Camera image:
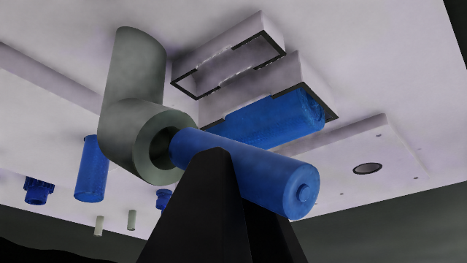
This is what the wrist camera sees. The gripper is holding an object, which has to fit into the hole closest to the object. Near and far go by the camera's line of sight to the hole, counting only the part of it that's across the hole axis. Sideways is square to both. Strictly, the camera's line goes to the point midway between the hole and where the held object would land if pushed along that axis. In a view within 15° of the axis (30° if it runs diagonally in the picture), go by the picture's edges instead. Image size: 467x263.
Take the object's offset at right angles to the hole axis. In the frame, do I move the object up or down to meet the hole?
down
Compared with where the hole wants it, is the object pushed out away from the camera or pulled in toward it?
Pushed out
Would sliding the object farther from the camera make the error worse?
Yes
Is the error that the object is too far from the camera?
Yes
